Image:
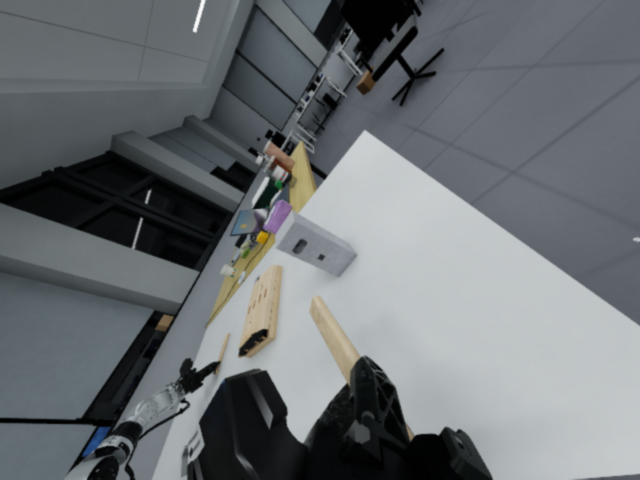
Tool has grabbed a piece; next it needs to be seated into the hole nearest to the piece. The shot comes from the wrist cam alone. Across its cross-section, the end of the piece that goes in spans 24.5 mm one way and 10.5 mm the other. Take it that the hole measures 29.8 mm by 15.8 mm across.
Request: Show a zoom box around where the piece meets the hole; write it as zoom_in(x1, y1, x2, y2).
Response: zoom_in(210, 200, 410, 400)
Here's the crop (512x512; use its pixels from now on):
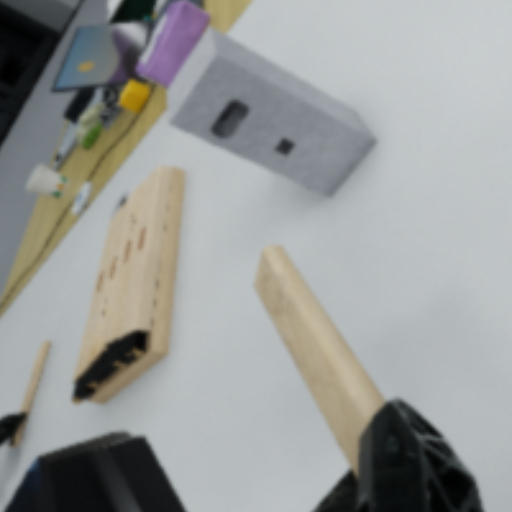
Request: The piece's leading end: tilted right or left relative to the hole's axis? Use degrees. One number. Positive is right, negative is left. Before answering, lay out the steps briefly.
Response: Leading end at (267, 266)
50 mm back along its center line: (320, 354)
If it were straight, that would be at (294, 369)
The difference has a component of 28.8 px right
At about 2.75 px/mm, that's 28.8 / 2.75 = 10.5 mm
Its tail end leans asin(10.5 / 50) = 12° that way, so its leading end points left
So: -12
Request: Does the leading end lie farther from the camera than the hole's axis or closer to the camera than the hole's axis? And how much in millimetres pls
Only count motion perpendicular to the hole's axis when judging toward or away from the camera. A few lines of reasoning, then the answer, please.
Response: Leading end at (267, 266), hole at (230, 120)
Gap along the axis ≈ 129.8 mm
Pushed straight in, it lands at (229, 120)
Its miss has a component of 0.4 px farther from the camera
Scale that way ≈ 1.28 px/mm
Offset = 0.4 / 1.28 = 0.3 mm
So: Farther, 0.3 mm
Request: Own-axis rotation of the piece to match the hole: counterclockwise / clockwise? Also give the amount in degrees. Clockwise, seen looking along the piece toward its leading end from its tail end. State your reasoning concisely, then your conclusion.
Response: Across its leading end, its midline runs from (256, 267) to (277, 265)
Matched to the hole, that would run from (258, 264) to (276, 268)
So it's rolled about 21° counterclockwise
So: Clockwise, 21 degrees
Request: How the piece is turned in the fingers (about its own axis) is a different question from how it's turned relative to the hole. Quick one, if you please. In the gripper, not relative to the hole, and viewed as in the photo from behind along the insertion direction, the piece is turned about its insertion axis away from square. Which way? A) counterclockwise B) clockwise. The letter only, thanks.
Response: A
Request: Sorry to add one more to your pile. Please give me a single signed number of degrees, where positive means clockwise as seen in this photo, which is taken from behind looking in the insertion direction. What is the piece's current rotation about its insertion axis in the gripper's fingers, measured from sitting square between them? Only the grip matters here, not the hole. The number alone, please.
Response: -21
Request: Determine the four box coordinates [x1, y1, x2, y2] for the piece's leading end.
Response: [253, 243, 281, 288]
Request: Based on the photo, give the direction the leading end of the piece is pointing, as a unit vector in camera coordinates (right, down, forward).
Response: [-0.41, -0.38, 0.83]
